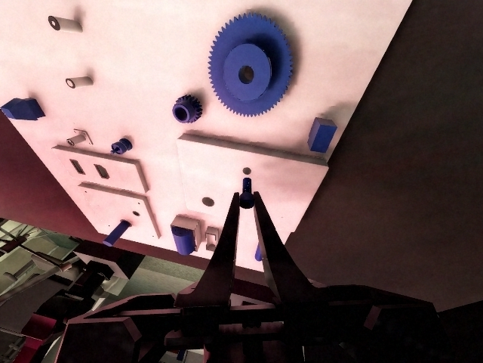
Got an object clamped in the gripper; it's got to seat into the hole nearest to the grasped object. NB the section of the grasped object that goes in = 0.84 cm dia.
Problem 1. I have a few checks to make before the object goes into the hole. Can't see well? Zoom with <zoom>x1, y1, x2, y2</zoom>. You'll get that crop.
<zoom>210, 120, 310, 220</zoom>
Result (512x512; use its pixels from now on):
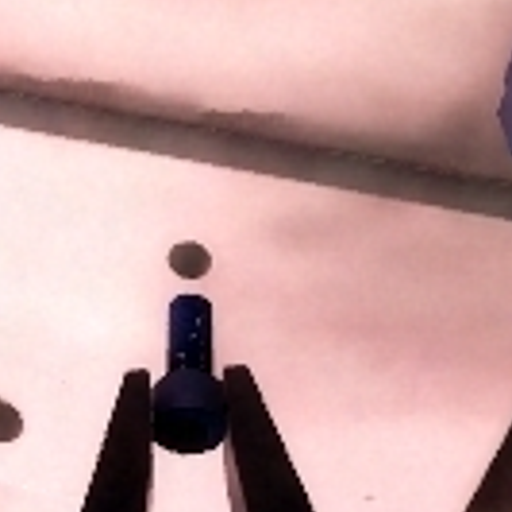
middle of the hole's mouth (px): (189, 260)
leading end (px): (190, 307)
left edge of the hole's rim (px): (168, 255)
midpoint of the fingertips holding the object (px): (178, 376)
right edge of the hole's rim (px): (211, 266)
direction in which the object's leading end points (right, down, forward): [0.03, -0.70, 0.71]
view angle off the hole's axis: 35 deg
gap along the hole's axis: 18.1 mm
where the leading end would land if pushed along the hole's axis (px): (203, 253)
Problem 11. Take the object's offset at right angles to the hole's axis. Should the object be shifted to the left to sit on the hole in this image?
Yes
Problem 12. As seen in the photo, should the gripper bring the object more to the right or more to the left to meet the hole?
It should bring it more to the left.
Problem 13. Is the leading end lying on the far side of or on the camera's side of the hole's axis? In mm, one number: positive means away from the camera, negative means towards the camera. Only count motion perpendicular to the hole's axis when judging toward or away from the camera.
-2.6
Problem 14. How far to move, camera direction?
2.6 mm away from the camera.
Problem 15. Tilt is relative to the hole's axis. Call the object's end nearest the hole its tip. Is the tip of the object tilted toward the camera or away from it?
toward
